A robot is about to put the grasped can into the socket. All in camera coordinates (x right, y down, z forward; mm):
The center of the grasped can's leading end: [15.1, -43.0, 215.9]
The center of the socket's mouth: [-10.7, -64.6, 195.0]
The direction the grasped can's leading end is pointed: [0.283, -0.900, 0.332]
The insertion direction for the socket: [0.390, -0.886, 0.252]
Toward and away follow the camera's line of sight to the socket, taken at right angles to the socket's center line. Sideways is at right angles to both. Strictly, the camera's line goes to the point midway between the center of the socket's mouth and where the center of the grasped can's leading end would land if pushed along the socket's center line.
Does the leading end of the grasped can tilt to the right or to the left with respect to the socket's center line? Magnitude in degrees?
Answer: 5.4° left
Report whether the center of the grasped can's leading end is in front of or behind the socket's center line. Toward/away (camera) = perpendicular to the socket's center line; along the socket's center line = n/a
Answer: behind
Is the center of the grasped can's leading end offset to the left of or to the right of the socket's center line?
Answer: right
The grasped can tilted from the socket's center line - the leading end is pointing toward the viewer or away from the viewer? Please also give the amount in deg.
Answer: 5.5° away
